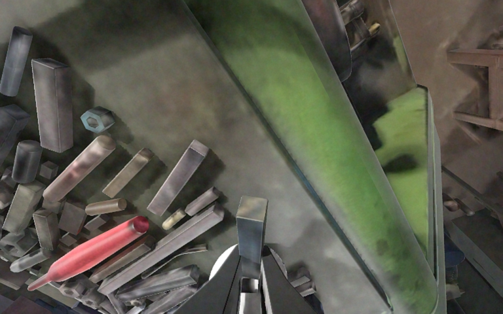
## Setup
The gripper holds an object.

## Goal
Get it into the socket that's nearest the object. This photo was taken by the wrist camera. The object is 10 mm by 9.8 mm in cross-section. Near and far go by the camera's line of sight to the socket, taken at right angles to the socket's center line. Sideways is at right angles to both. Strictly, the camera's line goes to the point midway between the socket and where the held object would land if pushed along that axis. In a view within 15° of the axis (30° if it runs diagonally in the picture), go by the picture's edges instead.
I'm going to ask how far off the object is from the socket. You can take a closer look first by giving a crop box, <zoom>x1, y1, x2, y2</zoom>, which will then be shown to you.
<zoom>200, 214, 300, 314</zoom>
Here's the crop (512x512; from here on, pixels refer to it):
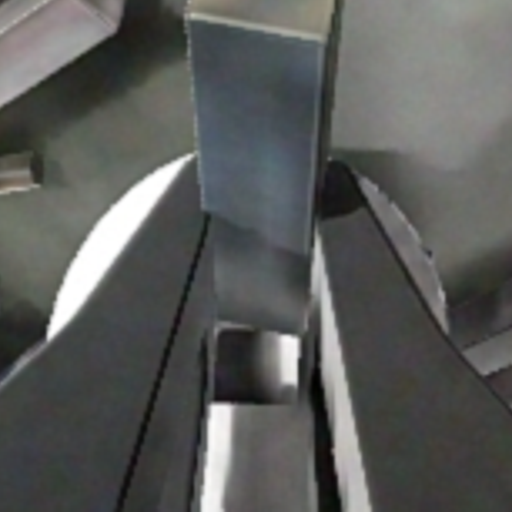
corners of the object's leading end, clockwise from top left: [231, 222], [320, 241], [304, 342], [210, 320]
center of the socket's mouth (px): [245, 342]
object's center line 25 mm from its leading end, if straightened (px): [237, 183]

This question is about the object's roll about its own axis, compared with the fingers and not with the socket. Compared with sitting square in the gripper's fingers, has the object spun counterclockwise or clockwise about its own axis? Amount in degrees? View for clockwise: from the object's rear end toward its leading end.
9° clockwise

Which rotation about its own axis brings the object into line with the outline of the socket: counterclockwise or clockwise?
counterclockwise

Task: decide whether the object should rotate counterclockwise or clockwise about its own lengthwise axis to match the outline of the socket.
counterclockwise

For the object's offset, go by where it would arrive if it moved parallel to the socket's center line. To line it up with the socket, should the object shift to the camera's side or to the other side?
the camera's side

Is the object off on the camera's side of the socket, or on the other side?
the other side
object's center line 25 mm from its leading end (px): [267, 180]
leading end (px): [266, 280]
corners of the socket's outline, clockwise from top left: [197, 284], [298, 284], [297, 405], [188, 403]
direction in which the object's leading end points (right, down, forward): [0.00, 0.72, 0.69]

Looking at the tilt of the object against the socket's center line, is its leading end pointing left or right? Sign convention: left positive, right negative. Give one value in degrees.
6

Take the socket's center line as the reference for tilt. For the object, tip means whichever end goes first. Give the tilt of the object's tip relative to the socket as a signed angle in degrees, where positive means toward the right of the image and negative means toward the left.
-6°
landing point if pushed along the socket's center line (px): [270, 294]
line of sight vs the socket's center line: 17°
